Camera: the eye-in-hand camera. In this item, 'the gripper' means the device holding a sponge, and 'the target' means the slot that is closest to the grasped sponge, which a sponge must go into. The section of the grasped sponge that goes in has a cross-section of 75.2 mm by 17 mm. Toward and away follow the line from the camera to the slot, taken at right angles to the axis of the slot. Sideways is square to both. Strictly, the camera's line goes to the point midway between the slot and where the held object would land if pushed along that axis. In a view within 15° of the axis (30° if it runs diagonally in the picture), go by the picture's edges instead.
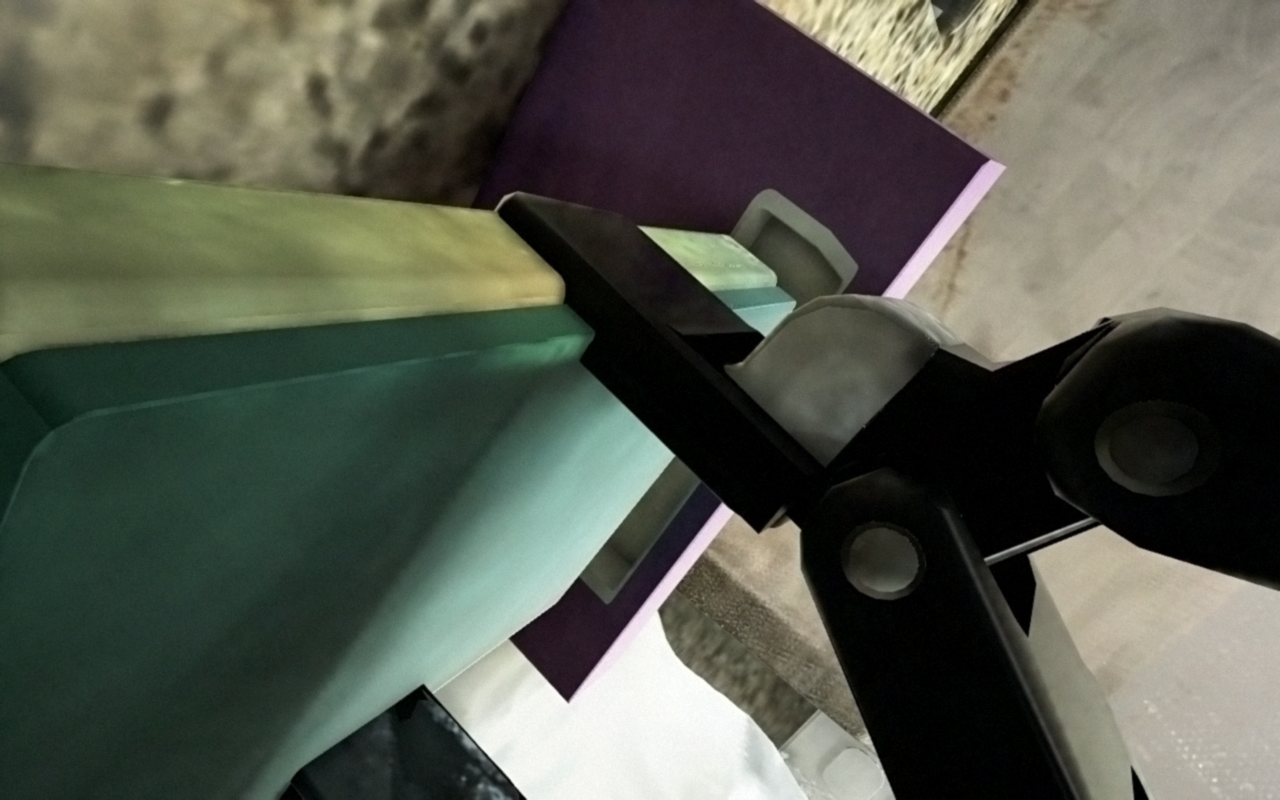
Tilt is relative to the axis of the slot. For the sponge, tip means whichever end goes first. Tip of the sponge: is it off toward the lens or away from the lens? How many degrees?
Away from the lens, 7°
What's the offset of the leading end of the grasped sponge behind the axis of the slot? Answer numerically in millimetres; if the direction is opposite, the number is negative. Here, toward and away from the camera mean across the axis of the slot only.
5.4
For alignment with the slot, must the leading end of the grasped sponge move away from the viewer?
no
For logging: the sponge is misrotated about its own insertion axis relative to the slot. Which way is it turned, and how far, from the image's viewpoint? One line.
clockwise 2 degrees
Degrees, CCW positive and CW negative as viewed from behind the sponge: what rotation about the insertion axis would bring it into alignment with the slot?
2°
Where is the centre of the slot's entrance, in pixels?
(678, 415)
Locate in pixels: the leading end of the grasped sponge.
(635, 433)
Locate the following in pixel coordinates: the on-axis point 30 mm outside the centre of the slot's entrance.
(585, 453)
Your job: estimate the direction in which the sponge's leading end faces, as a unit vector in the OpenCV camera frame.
[0.41, -0.14, 0.90]
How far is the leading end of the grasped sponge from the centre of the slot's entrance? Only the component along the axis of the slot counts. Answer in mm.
7.0 mm
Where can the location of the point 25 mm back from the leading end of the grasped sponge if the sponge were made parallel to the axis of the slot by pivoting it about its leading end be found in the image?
(551, 467)
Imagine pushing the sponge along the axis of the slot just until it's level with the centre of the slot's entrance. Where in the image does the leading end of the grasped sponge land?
(654, 425)
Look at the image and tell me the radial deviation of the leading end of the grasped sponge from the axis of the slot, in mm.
5.4 mm
